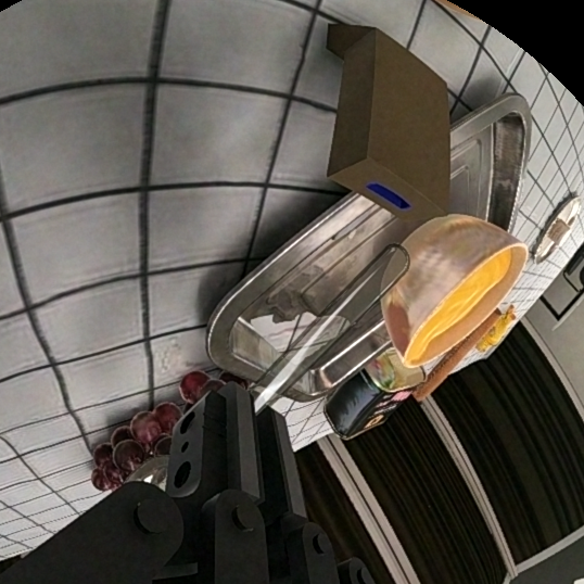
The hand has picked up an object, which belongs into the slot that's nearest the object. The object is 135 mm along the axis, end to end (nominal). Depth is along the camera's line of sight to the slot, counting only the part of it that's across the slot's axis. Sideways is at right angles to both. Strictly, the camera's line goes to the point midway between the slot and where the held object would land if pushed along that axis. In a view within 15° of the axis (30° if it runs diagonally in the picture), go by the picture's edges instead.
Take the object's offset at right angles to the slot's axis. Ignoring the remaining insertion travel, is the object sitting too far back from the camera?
Yes.

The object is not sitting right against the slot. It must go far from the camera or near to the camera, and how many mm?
Near to the camera, by 5 mm.

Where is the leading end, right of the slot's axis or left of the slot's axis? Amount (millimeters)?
Right, 6 mm

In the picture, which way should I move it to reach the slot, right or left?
left

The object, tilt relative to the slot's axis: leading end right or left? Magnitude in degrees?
Right, 32°
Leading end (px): [406, 249]
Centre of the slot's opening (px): [390, 196]
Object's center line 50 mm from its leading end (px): [283, 374]
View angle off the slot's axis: 61°
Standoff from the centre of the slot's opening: 13 mm
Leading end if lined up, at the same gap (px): [384, 238]
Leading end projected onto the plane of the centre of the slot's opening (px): [411, 208]
